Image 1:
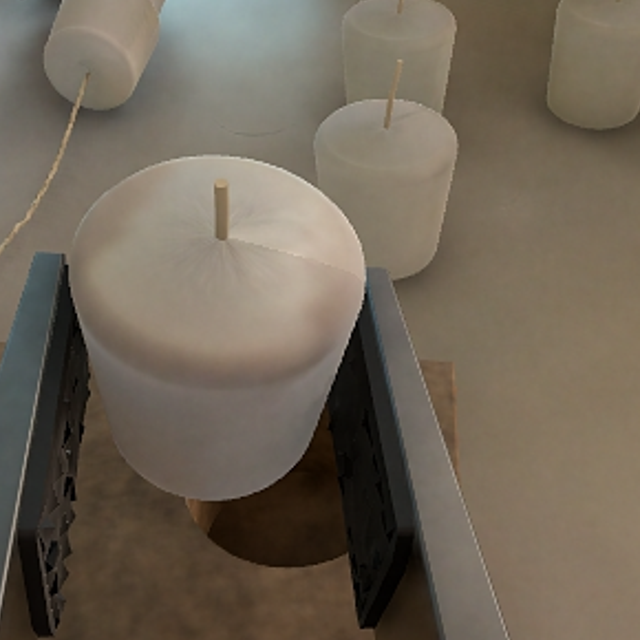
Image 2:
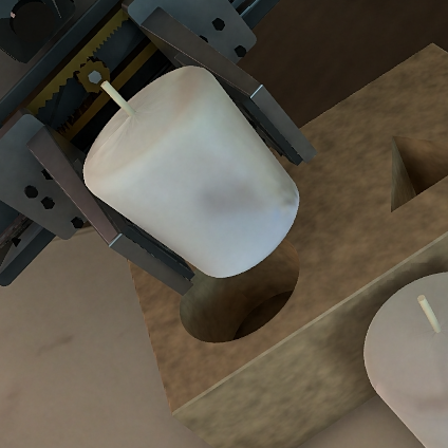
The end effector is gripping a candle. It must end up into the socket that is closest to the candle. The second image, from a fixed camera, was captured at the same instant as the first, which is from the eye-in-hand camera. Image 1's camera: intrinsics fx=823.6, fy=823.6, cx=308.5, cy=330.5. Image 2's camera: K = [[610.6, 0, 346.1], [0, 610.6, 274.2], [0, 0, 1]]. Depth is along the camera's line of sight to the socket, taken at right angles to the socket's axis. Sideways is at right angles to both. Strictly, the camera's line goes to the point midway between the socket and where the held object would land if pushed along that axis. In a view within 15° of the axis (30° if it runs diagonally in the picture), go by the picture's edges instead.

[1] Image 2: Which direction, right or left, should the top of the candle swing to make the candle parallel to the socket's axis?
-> right

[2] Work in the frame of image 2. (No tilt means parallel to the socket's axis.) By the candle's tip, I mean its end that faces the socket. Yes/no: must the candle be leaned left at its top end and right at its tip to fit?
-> no

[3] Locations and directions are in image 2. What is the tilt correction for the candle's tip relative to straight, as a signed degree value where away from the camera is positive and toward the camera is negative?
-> +7°

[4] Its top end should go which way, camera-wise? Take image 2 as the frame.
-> Toward the camera.
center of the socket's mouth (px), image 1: [291, 468]
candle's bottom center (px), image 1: [213, 410]
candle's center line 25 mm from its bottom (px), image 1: [218, 318]
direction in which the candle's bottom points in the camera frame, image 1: [-0.12, 0.60, 0.79]
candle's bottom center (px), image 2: [250, 228]
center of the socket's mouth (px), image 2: [238, 284]
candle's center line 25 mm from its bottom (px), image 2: [185, 164]
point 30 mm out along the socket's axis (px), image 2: [179, 214]
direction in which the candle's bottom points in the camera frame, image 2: [0.52, 0.56, 0.64]
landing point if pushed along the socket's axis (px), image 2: [275, 262]
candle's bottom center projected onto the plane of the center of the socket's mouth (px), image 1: [223, 462]

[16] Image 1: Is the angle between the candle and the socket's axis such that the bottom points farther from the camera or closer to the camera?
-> farther

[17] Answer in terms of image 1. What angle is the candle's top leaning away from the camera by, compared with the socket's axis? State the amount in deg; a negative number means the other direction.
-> -8

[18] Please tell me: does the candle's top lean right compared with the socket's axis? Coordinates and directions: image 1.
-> yes
